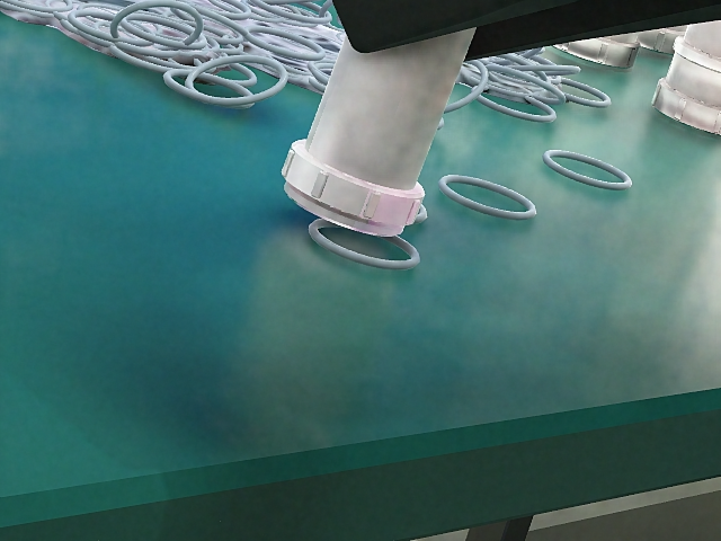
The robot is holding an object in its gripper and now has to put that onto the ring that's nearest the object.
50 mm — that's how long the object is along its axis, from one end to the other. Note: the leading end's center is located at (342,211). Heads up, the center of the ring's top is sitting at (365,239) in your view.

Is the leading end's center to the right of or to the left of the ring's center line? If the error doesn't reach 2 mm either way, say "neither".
Left
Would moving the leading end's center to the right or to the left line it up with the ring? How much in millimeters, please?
Right, 6.4 mm
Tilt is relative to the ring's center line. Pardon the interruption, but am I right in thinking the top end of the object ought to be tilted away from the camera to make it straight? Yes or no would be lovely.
No
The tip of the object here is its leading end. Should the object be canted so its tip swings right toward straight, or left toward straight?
Right
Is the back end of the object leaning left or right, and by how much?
Right, 3.6°
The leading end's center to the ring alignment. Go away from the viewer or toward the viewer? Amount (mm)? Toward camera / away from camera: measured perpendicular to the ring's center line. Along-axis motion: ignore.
Toward, 5.3 mm
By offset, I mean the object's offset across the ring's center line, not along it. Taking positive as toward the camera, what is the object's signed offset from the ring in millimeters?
-5.3 mm
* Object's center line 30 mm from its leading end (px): (392,79)
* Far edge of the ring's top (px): (370,224)
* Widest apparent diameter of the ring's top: 117 px
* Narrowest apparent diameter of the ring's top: 33 px
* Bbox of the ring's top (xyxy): [309, 216, 421, 263]
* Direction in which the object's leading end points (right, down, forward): [-0.35, 0.91, 0.24]
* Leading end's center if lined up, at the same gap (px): (369,227)
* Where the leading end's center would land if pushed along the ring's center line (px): (338,223)
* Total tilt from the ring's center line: 4.9 degrees
